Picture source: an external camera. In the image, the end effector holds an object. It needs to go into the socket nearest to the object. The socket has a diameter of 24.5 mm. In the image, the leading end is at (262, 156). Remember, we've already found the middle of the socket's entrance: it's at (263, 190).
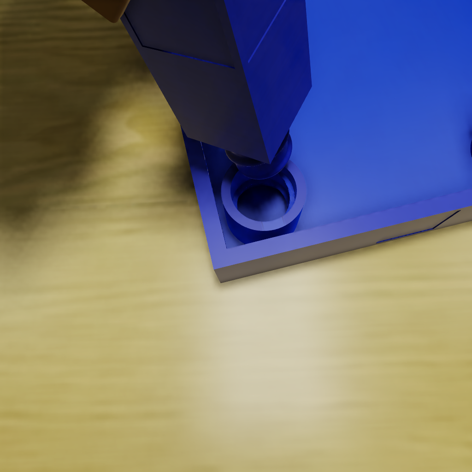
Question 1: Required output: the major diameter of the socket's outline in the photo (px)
66 px
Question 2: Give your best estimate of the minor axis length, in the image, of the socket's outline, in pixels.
61 px
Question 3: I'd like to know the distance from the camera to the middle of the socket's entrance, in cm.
14.9 cm
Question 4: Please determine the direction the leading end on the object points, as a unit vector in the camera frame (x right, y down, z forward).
[0.23, 0.37, 0.90]
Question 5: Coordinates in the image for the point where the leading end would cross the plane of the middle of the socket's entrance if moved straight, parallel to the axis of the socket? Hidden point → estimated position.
(262, 161)
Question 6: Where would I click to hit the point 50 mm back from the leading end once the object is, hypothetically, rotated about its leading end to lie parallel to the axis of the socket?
(266, 62)
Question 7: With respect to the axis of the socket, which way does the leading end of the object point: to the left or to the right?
Right
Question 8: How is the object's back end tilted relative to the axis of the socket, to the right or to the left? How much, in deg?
Left, 10.9°
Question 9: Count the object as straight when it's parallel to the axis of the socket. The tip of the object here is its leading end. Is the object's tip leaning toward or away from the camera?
It's leaning toward the camera.
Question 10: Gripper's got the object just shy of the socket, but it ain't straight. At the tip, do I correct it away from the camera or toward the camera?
Away
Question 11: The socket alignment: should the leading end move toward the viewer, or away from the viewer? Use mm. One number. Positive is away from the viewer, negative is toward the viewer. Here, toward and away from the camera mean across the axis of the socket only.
-11
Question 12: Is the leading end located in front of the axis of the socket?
No
